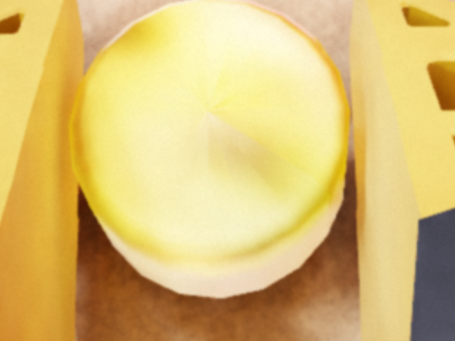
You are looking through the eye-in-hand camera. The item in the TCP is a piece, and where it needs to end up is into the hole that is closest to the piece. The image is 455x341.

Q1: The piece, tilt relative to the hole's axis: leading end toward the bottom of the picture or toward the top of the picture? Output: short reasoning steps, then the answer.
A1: Leading end at (219, 166)
10 mm back along its center line: (212, 135)
If it were straight, that would be at (212, 167)
The difference has a component of 32.0 px toward the top of the picture
At about 9.05 px/mm, that's 32.0 / 9.05 = 3.5 mm
Its tail end leans asin(3.5 / 10) = 20° that way, so its leading end points toward the bottom of the picture
Answer: down
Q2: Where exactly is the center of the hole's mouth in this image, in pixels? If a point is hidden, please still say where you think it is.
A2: (224, 164)
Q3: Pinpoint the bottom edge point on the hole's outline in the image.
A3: (223, 294)
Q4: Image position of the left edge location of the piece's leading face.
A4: (94, 166)
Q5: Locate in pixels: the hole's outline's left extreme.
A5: (103, 164)
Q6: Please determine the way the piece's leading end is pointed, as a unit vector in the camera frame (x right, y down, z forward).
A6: [0.03, 0.56, 0.83]
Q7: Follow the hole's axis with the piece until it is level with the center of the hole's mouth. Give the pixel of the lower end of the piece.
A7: (224, 165)
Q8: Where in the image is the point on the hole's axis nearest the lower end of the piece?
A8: (220, 165)
